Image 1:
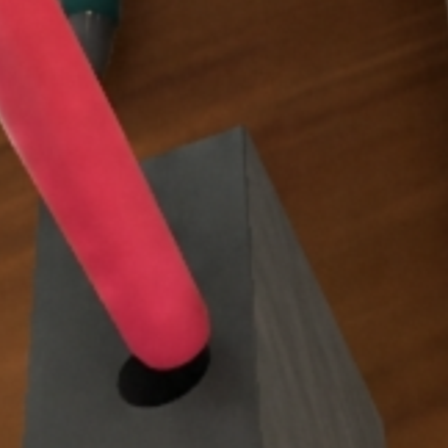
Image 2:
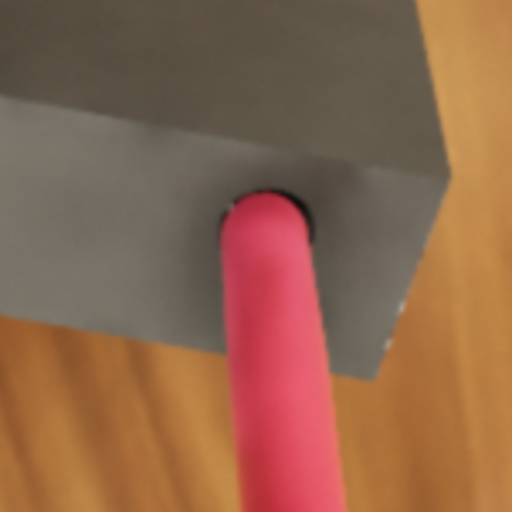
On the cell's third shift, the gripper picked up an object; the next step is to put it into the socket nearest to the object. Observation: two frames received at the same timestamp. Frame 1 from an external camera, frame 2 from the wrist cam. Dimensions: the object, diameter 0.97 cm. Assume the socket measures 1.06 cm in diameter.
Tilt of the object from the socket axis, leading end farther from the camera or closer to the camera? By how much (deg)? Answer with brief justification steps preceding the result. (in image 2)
If it were straight, the object would be seen about 31° from end-on
It's seen about 30° from end-on
Its rear end leans 31 - 30 = 1° closer to the camera, so its leading end points farther from the camera
So: Farther, 1°
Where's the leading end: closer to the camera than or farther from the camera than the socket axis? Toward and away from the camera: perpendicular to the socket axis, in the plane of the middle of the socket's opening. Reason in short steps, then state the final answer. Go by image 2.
Image 2: leading end at (262, 220), socket at (265, 233)
Image 1: leading end at (178, 348), socket at (163, 369)
Let g be the gap along the axis, d the offset away from image 2's camera, and s the offset to the right in image 2
s ≈ -0.3 mm
In image 2 it looks -1.4 mm out along the axis: 0.52 g + 0.85 d = -1.4
In image 1 it looks 1.2 mm out along the axis: 0.78 g - 0.01 d - 0.63 s = 1.2
Solving: g = 1.3 mm, d = -2.4 mm
So: Closer
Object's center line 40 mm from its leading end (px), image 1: (14, 35)
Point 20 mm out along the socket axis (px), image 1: (83, 227)
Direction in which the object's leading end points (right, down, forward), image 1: [0.39, 0.63, 0.67]
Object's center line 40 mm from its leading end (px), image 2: (285, 443)
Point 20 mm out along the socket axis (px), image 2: (275, 340)
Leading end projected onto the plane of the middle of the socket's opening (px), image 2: (261, 213)
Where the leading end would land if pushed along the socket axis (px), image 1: (182, 356)
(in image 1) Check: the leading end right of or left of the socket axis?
Right
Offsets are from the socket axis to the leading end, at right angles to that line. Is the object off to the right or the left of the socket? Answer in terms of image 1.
It's off to the right.
